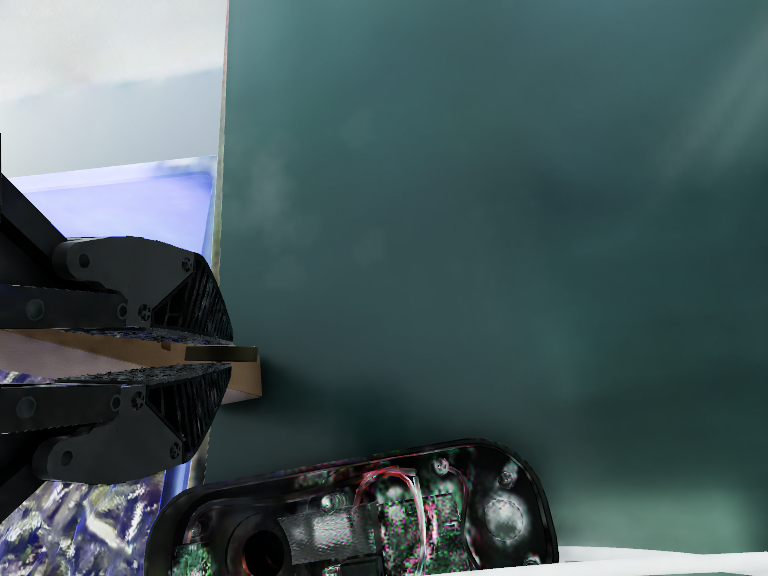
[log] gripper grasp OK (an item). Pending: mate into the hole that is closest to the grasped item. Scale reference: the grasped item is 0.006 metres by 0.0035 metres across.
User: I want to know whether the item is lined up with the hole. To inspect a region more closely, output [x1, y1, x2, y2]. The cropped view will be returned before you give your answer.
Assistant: [140, 300, 280, 440]
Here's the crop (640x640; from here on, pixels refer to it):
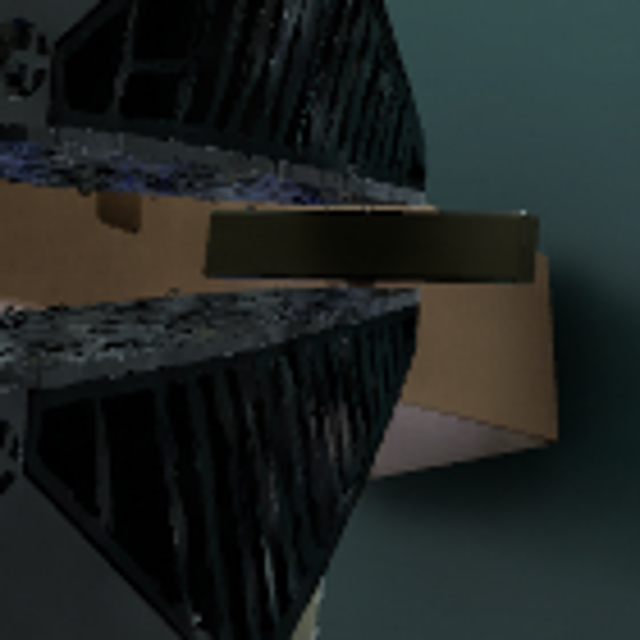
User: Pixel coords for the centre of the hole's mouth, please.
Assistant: (119, 182)
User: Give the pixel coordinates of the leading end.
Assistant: (214, 244)
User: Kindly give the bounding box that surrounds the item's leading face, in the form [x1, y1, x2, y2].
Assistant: [199, 208, 229, 279]
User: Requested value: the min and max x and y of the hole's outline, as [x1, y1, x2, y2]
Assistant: [97, 127, 140, 235]
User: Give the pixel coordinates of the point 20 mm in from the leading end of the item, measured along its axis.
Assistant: (423, 247)
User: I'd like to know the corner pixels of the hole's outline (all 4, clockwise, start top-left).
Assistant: (98, 127), (140, 144), (140, 235), (97, 221)
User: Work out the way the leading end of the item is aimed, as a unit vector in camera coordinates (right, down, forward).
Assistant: [-0.98, 0.01, 0.19]
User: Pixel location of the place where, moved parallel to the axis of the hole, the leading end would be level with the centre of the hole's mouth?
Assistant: (73, 273)
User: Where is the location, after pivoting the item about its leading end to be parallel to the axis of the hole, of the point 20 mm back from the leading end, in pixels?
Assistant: (422, 200)
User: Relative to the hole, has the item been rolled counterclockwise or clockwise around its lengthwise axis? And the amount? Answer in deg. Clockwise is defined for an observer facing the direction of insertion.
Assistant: Hard to tell from this view: somewhere between 13.0 degrees clockwise and 16.0 degrees counterclockwise. A closer look or another angle would help.
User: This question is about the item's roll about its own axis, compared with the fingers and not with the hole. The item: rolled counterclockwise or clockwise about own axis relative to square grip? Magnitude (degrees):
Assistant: Unclear from this view: somewhere between 13.0 degrees clockwise and 16.0 degrees counterclockwise. I'd look again from closer, or from another side.
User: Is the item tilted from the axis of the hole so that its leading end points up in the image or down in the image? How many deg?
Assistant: 11.3 degrees up
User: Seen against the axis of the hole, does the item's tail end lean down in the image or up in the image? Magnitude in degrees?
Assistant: 11.3 degrees down
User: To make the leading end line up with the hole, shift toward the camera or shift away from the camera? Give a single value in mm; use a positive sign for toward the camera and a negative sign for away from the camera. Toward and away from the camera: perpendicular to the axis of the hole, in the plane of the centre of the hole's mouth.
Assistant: -9.4
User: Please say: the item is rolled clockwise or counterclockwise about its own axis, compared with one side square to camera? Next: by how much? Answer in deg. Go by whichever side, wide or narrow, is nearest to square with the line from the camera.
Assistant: Can't tell exactly from this view: probably between 29.0 degrees clockwise and 1.0 degrees clockwise. A closer look or another angle would help.
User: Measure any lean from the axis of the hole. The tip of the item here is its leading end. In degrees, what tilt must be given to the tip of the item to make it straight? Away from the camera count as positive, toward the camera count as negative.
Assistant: -2.5°
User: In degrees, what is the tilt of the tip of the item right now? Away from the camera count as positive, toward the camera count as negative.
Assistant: +2.5°
